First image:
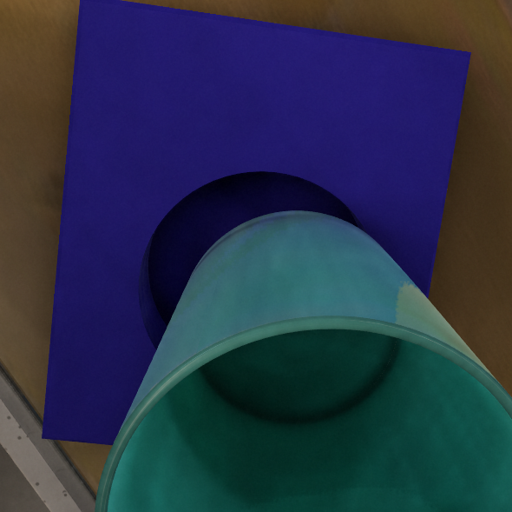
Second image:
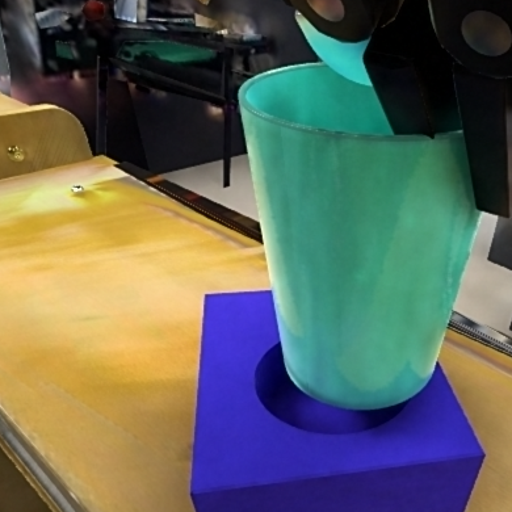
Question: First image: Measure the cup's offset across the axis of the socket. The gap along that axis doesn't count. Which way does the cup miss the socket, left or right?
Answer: right
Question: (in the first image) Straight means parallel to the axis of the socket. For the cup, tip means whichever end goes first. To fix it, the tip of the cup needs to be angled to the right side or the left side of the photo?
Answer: It needs to be angled to the left side.
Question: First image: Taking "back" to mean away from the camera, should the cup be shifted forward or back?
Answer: forward
